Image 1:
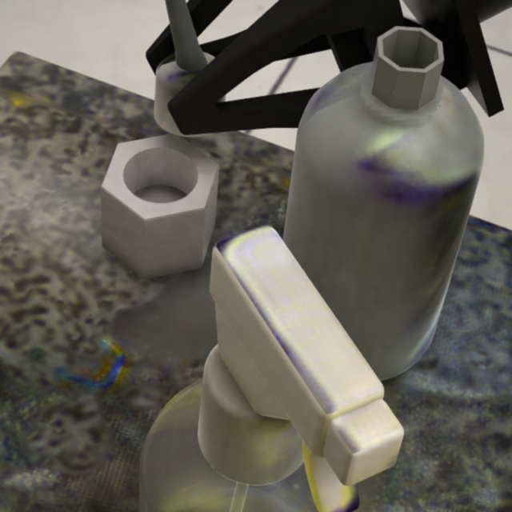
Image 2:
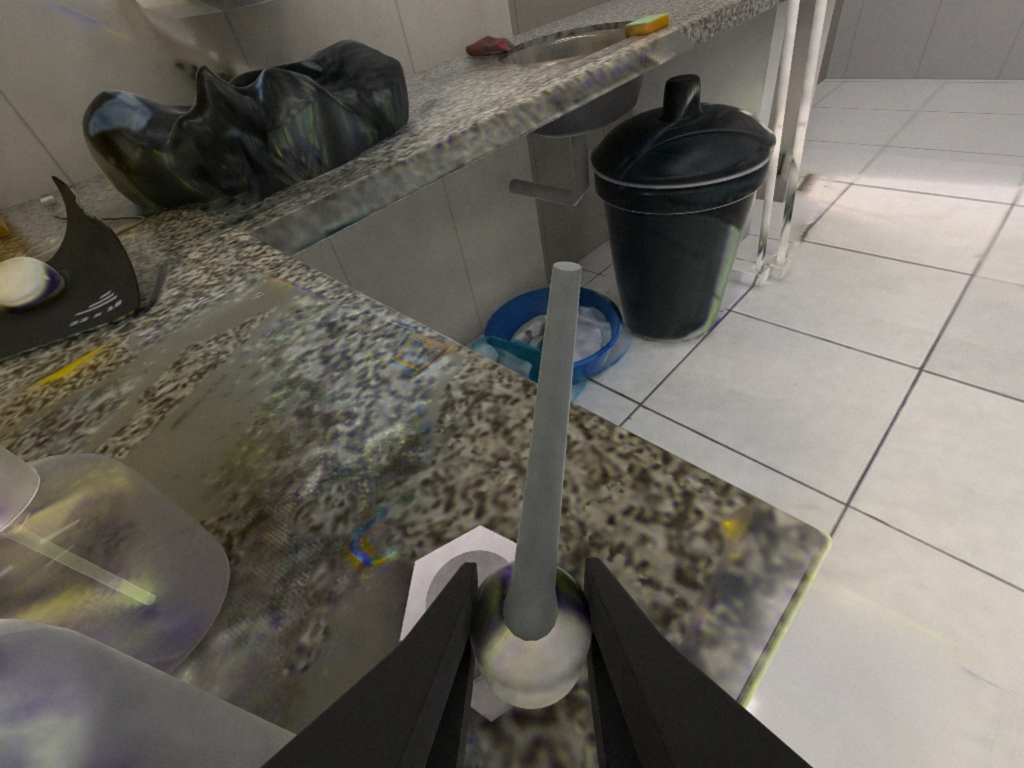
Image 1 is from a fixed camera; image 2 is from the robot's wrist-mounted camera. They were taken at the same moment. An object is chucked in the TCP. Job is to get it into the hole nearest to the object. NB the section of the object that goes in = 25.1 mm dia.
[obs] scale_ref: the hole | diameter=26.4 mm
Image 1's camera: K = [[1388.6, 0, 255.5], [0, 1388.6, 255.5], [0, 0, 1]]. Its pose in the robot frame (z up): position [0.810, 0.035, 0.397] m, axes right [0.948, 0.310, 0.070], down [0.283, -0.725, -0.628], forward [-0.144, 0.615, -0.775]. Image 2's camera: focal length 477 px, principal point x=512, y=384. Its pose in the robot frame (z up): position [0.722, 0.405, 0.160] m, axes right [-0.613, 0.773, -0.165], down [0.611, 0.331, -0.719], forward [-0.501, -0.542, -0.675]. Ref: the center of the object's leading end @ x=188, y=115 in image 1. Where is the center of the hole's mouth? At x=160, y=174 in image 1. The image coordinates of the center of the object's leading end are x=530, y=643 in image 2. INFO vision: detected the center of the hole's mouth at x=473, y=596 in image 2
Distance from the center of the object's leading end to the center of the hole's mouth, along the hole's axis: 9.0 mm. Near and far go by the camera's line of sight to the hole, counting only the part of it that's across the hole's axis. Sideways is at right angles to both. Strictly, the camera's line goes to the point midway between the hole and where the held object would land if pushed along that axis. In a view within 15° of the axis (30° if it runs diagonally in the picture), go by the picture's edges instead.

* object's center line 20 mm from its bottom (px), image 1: x=192, y=69
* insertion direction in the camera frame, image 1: [-0.07, 0.63, 0.78]
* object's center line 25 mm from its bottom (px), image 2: x=530, y=608
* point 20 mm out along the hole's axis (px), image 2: x=454, y=561
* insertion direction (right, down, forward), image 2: [0.17, 0.72, 0.68]
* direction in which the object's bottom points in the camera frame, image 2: [0.03, 0.67, 0.74]
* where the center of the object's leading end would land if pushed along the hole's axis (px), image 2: x=535, y=656
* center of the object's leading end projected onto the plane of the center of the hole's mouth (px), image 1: x=188, y=133
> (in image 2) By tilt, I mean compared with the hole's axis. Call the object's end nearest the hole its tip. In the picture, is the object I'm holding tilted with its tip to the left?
Yes
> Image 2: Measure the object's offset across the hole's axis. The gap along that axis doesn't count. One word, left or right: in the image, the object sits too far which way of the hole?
right
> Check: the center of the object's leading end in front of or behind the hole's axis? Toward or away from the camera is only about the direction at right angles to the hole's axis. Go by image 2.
in front
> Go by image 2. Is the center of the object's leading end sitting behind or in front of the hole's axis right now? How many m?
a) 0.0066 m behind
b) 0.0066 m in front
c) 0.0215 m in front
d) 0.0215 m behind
c
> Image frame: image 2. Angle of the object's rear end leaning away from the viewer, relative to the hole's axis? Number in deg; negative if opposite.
-8
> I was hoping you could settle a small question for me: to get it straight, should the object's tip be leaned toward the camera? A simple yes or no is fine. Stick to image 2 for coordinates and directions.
Yes
